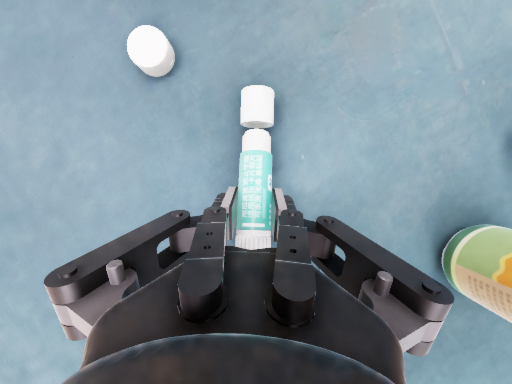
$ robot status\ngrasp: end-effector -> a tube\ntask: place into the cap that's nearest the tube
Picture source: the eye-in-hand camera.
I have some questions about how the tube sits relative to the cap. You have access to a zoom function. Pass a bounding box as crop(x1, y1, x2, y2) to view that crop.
crop(200, 90, 340, 230)
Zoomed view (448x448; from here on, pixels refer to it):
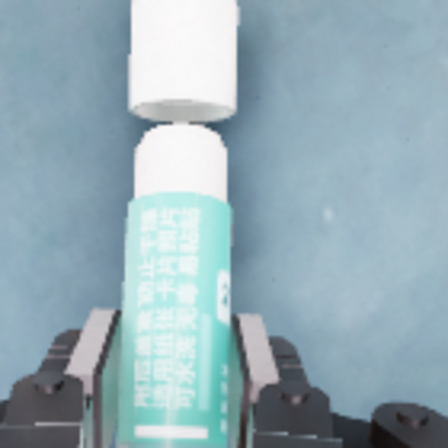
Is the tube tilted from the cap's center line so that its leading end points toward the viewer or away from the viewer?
Away
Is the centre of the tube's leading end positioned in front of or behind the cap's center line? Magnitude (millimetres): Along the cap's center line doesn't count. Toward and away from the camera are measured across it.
Hard to tell from this view: probably between 5 mm in front and 9 mm behind. I'd look again from closer, or from another side.
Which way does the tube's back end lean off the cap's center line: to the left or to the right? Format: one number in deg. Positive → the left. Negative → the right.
1
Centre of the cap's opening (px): (182, 112)
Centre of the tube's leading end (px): (182, 141)
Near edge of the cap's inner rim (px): (182, 101)
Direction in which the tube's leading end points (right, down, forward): [0.03, -0.98, 0.18]
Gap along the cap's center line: 7 mm
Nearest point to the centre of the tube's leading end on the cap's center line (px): (181, 143)
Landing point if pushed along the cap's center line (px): (182, 109)
